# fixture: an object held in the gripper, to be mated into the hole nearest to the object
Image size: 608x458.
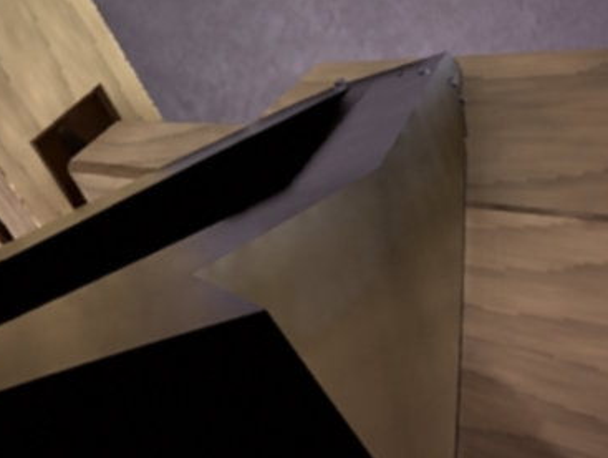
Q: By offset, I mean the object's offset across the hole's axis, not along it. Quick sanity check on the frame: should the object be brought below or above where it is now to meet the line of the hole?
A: Above
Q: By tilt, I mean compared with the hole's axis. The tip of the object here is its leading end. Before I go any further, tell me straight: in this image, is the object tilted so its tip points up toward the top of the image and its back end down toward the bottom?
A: No
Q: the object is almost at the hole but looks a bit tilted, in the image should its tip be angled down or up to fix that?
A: its tip should be angled up.
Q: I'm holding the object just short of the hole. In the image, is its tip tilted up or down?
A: Down
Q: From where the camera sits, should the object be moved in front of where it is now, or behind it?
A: in front
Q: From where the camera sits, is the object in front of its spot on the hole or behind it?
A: behind
